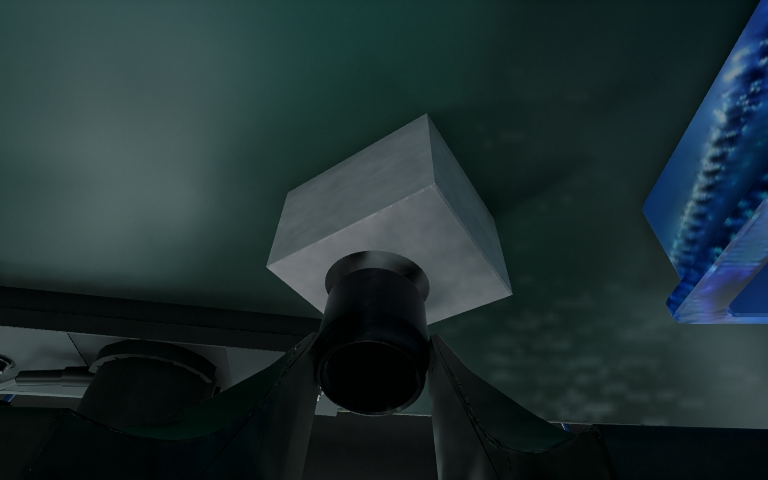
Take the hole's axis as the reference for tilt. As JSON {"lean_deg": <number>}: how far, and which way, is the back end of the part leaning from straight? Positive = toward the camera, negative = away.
{"lean_deg": 15}
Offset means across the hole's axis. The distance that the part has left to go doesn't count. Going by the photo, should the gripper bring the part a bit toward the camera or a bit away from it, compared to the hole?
A bit toward the camera, 5.8 mm.
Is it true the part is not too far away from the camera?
No
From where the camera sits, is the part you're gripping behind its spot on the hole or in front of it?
Behind
